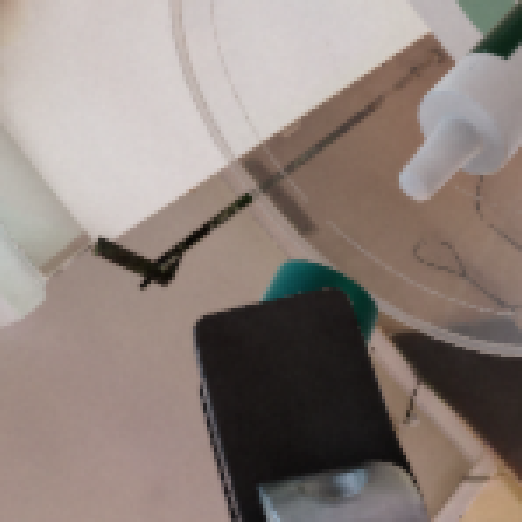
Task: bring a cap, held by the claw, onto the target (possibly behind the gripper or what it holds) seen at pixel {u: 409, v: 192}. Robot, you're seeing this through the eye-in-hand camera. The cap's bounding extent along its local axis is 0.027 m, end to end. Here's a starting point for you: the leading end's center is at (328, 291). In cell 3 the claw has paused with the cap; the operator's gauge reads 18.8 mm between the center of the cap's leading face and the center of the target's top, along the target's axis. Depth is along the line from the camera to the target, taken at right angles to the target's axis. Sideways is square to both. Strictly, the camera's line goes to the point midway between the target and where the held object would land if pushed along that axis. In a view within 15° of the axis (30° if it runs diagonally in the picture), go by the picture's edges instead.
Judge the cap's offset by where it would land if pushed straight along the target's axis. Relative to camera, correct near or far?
Near
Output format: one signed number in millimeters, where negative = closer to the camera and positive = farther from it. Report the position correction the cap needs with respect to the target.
-7
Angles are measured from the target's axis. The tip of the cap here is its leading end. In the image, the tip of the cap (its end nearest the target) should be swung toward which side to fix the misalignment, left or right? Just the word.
right
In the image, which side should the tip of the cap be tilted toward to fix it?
Right
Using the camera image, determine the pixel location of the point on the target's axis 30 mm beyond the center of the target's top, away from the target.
(285, 323)
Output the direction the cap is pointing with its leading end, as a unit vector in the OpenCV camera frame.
[0.35, -0.69, 0.63]
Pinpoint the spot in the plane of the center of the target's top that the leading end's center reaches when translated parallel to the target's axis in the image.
(400, 214)
